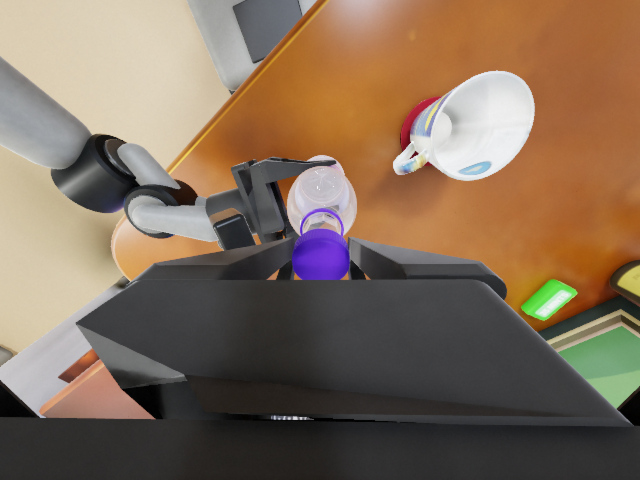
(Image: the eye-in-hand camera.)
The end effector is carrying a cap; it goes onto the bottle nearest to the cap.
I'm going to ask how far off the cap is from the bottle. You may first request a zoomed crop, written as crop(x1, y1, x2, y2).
crop(250, 190, 360, 300)
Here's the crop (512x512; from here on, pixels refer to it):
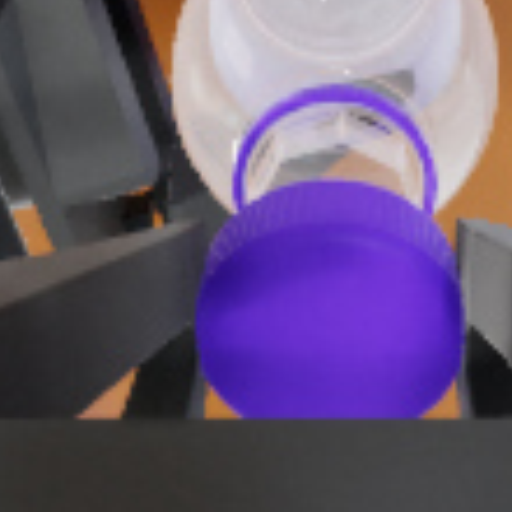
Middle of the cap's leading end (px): [330, 287]
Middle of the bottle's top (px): [334, 219]
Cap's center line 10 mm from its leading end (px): [330, 342]
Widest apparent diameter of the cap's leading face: 255 px
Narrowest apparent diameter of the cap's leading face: 204 px
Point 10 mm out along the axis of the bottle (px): [334, 253]
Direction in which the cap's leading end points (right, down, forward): [0.01, -0.55, 0.83]
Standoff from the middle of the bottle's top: 20 mm
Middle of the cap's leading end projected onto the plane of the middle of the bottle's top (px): [331, 215]

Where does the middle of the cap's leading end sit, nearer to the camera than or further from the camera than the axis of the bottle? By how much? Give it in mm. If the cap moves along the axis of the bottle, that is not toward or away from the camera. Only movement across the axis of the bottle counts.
1 mm nearer

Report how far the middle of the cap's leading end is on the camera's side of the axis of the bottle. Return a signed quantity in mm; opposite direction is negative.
+1

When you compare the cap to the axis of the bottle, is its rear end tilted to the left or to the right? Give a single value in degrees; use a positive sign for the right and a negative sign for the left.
0

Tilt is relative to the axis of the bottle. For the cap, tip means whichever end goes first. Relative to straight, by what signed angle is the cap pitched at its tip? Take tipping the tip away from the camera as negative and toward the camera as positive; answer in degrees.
+8°
